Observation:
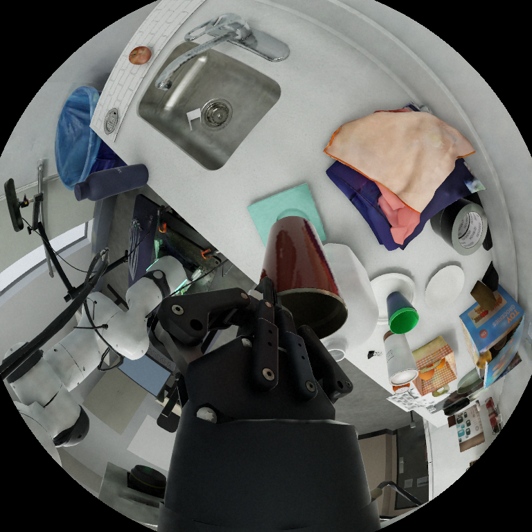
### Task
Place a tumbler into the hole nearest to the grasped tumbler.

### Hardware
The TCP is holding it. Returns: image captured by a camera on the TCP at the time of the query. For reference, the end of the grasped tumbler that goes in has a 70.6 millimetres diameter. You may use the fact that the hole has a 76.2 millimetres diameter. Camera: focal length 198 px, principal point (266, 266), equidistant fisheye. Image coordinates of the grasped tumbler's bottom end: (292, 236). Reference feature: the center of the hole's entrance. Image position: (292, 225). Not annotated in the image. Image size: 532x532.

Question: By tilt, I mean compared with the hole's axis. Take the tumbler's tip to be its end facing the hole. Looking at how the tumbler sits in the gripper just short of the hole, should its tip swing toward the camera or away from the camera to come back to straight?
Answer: Its tip should swing 9° away from the camera.
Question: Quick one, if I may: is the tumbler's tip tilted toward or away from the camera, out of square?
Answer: Toward
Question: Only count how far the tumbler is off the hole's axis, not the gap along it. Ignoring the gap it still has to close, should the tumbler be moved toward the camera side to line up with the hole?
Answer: No
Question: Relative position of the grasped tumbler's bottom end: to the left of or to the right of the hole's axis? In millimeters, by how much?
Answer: 6 mm right
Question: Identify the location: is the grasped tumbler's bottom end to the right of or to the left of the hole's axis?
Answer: Right
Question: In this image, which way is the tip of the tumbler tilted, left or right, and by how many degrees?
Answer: Left, 14 degrees
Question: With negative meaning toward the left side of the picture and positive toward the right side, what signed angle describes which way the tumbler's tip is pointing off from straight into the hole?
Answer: -14°
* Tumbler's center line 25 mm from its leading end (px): (293, 247)
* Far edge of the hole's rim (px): (287, 240)
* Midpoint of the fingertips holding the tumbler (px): (265, 288)
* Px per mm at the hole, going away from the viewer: 0.4
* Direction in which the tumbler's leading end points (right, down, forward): [0.05, -0.66, 0.75]
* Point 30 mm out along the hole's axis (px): (291, 229)
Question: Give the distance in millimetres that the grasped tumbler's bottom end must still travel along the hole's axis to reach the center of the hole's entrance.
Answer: Can't tell exactly from this far: about 122 to 166 mm. A closer look would settle it.
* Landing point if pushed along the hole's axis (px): (300, 213)
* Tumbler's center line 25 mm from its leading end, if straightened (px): (290, 243)
